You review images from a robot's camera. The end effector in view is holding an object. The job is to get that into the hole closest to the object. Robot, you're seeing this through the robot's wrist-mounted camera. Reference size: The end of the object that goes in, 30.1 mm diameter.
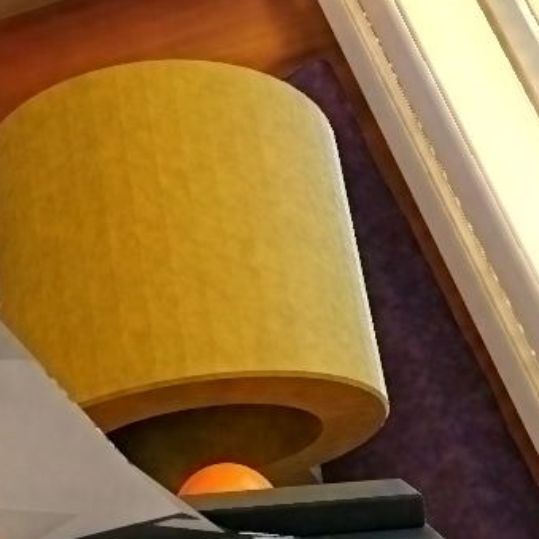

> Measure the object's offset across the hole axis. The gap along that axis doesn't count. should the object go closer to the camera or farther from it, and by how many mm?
farther from the camera, 14 mm

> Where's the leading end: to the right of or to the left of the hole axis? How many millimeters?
2 mm right

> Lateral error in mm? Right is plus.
2 mm
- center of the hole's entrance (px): (204, 447)
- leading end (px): (220, 463)

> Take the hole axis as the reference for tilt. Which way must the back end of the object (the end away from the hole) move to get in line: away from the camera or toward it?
Toward it
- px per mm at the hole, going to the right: 6.8
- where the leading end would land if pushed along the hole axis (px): (212, 415)
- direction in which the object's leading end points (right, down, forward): [-0.13, -0.99, -0.05]
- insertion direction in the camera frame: [-0.17, -0.95, 0.26]
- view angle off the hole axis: 73 degrees
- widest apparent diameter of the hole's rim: 246 px
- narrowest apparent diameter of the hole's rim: 71 px
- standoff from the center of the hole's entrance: 7 mm
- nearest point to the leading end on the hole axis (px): (210, 490)
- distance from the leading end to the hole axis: 14 mm
